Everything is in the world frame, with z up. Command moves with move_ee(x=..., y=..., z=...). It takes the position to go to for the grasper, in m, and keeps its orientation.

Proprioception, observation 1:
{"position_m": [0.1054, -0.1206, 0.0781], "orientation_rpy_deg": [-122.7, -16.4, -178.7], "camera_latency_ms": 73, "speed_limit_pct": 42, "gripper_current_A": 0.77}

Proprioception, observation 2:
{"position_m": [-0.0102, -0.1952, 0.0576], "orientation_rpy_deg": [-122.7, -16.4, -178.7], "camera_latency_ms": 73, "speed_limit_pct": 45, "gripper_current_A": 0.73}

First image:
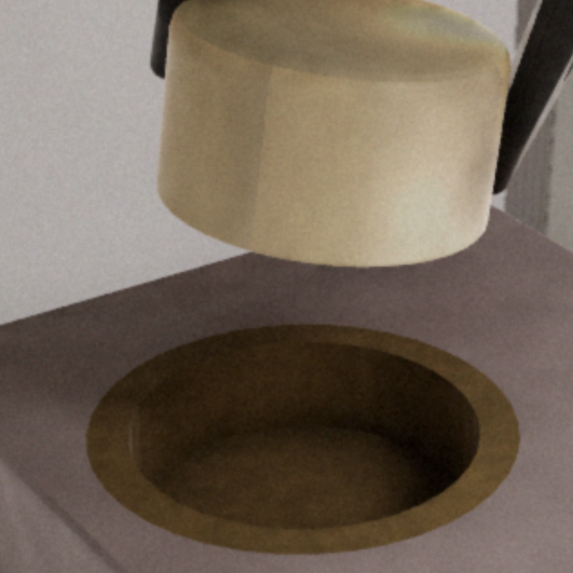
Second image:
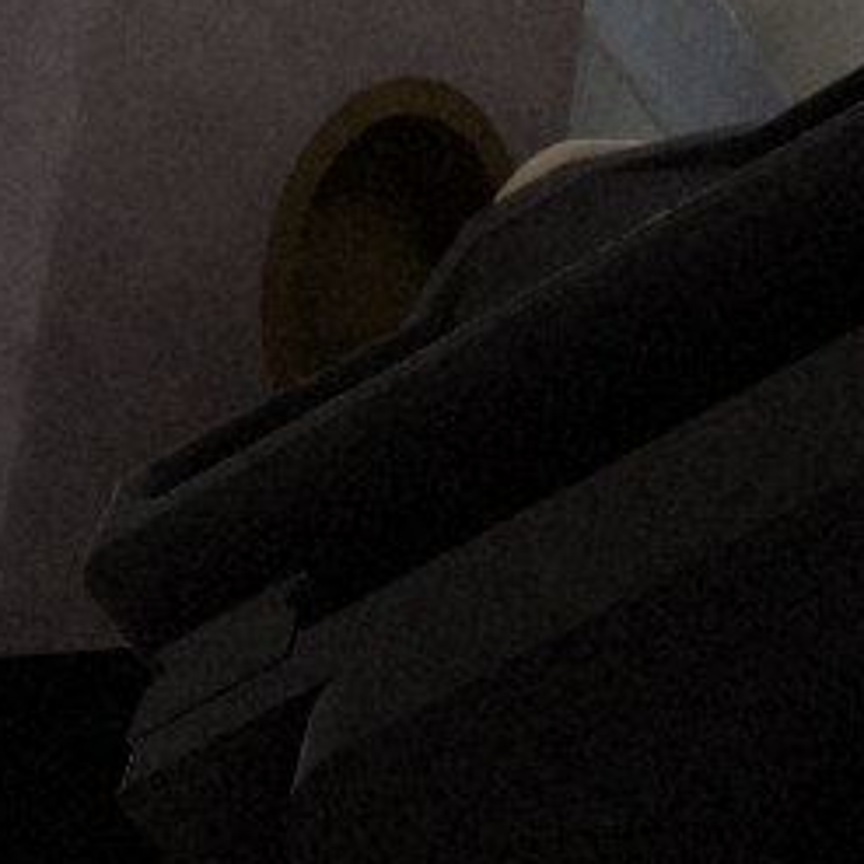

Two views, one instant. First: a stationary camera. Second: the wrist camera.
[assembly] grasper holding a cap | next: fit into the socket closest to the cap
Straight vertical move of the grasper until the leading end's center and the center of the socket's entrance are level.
move_ee(x=-0.0102, y=-0.1952, z=0.0342)

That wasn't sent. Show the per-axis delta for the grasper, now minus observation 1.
[-0.1156, -0.0746, -0.0205]
